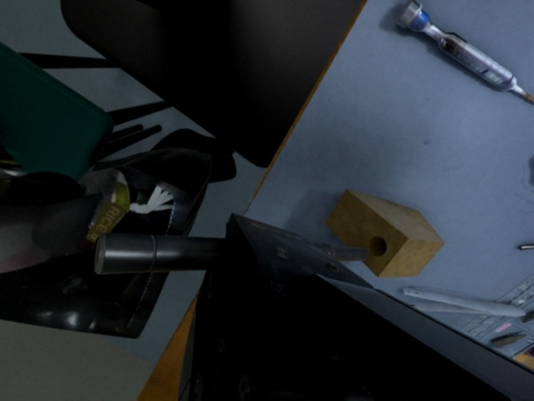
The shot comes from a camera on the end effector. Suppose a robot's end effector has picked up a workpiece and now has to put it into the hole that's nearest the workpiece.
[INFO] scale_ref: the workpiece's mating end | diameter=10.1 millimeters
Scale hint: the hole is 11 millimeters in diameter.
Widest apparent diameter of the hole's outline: 20 px
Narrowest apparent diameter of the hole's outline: 18 px
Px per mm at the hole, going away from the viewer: 1.7
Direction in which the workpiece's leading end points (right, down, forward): [0.78, 0.12, 0.62]
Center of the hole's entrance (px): (377, 246)
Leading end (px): (363, 254)
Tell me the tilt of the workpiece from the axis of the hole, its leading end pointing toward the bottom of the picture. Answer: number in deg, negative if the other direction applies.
-1
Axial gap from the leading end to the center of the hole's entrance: 14 mm
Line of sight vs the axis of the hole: 30°
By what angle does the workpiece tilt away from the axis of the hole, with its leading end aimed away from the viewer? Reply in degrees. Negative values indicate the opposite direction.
1
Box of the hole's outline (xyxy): [368, 236, 386, 256]
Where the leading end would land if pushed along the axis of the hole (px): (378, 254)
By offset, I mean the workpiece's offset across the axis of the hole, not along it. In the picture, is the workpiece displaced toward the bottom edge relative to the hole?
Yes
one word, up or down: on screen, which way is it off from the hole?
down
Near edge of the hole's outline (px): (386, 246)
